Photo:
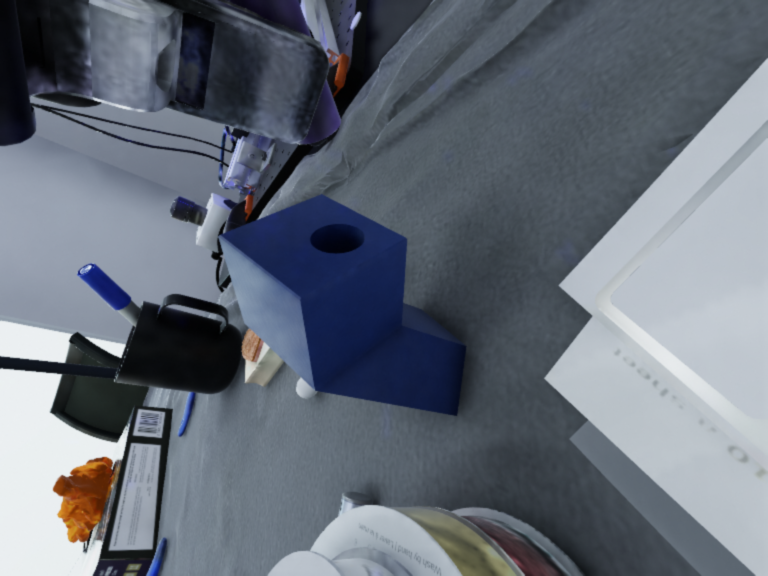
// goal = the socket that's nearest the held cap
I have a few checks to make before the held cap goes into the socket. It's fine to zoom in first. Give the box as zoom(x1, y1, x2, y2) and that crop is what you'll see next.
zoom(70, 0, 440, 370)
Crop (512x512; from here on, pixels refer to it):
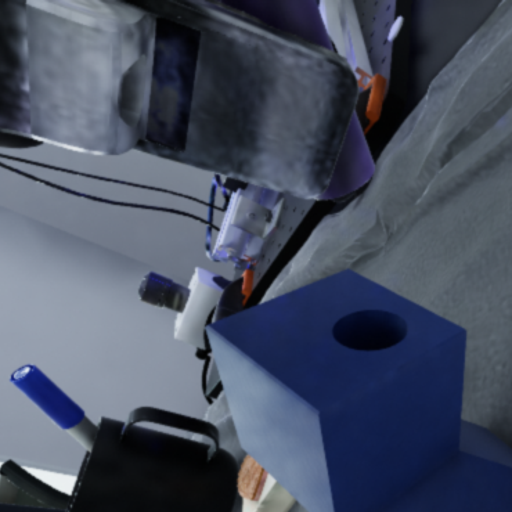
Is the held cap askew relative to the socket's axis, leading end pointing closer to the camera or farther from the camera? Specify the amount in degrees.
farther, 7°
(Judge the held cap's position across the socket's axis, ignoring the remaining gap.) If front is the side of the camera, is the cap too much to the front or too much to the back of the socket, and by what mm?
Too much to the back, 5.9 mm.
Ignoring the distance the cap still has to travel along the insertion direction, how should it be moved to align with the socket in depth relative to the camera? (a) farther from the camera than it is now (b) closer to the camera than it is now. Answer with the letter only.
b
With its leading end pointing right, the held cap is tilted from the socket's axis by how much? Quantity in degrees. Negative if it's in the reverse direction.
+17
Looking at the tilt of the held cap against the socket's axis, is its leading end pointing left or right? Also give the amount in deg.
right, 17°
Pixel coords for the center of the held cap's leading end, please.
(340, 179)
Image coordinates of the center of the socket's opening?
(370, 329)
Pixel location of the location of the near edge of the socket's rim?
(372, 350)
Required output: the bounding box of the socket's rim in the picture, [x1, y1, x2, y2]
[332, 309, 408, 350]
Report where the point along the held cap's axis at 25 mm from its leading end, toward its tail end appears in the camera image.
(281, 35)
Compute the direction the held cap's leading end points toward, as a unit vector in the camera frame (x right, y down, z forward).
[0.25, 0.63, 0.74]
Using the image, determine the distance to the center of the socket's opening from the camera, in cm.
12.2 cm
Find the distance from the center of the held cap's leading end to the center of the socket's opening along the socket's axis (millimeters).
31.0 mm
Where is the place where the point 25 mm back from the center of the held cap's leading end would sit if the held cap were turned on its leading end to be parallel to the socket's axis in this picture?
(326, 24)
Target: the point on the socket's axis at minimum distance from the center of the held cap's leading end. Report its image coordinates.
(360, 189)
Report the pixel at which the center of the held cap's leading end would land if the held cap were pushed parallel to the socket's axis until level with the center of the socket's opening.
(353, 316)
